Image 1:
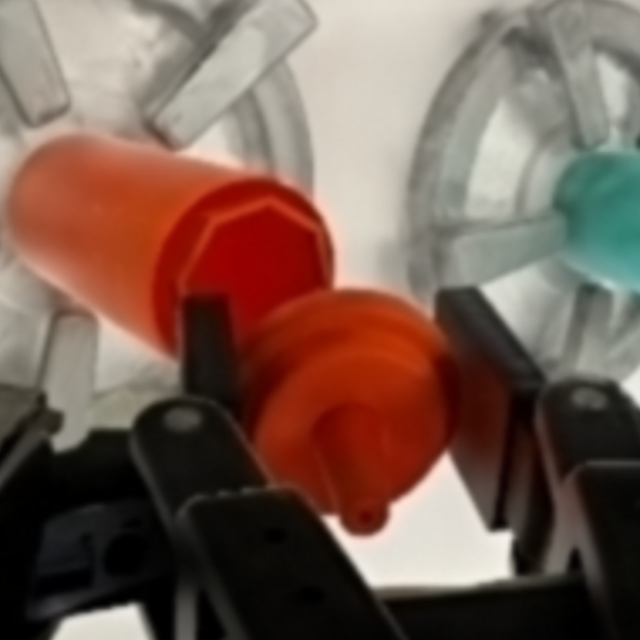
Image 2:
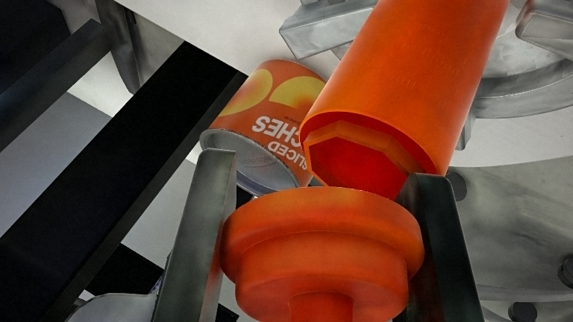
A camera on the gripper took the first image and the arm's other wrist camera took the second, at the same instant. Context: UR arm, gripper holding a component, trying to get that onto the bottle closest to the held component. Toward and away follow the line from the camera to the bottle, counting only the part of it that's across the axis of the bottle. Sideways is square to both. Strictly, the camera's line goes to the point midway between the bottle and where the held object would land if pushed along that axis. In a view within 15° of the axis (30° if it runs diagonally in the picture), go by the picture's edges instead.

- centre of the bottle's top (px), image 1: (259, 287)
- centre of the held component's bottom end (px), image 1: (339, 395)
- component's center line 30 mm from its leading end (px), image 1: (373, 509)
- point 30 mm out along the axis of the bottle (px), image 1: (366, 330)
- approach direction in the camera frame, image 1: [-0.38, -0.08, 0.92]
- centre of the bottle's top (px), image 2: (357, 176)
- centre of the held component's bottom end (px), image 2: (319, 240)
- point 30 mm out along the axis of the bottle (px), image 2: (297, 292)
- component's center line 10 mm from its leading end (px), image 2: (319, 295)
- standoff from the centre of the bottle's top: 22 mm
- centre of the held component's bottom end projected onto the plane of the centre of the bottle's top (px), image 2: (367, 149)
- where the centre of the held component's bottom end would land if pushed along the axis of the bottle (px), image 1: (262, 356)

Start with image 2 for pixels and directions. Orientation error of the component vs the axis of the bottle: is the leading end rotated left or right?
left

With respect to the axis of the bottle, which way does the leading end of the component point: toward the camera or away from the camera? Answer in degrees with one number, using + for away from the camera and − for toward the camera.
11

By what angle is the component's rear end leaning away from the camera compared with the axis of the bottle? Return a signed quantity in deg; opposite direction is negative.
-11

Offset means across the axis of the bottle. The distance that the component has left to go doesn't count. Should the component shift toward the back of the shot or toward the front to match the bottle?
Toward the back

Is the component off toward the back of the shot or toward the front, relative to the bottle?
Toward the front

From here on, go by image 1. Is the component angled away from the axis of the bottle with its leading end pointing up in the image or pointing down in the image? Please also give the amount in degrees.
up, 20 deg

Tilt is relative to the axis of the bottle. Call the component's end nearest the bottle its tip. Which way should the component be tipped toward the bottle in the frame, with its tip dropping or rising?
dropping
